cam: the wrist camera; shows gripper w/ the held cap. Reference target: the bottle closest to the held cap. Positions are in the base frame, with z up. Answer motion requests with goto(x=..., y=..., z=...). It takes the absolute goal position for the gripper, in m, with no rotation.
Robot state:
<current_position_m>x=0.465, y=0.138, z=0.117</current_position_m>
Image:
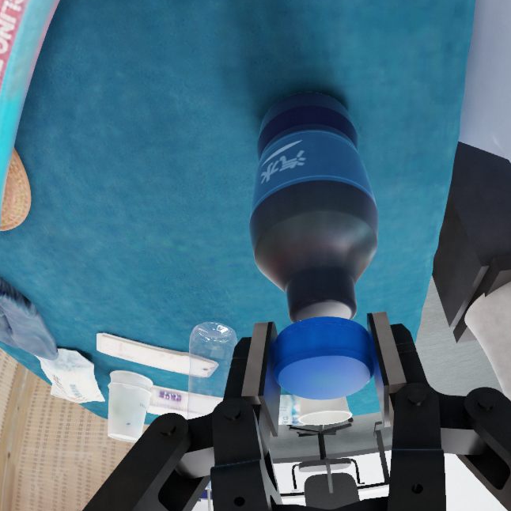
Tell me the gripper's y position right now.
0.138
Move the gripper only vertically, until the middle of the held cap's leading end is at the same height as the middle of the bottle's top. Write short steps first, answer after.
Now at x=0.465, y=0.138, z=0.117
Move by x=0.000, y=0.000, z=-0.017
x: 0.465 + 0.000 = 0.465
y: 0.138 + 0.000 = 0.138
z: 0.117 - 0.017 = 0.100
=> goto(x=0.465, y=0.138, z=0.100)
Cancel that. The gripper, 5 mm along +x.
goto(x=0.470, y=0.138, z=0.117)
